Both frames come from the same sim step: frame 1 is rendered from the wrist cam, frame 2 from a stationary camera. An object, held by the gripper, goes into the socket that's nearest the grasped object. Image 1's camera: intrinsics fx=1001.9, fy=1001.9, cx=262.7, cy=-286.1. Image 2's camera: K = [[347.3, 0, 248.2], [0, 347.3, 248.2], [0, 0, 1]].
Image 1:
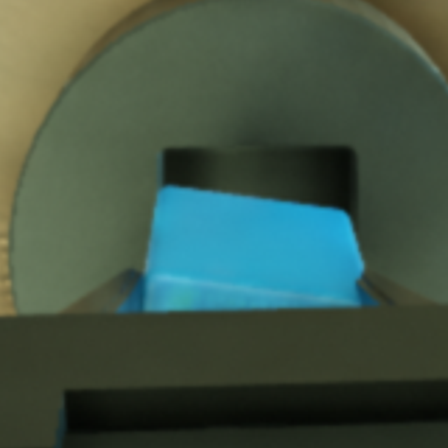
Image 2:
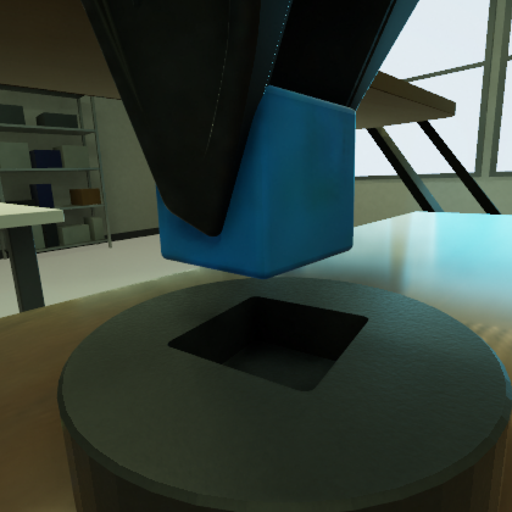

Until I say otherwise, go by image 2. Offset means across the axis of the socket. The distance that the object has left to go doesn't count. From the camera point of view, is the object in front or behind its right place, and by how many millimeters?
In front, 1.6 mm
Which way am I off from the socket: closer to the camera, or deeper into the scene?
Closer to the camera.
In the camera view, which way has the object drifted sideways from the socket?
To the left
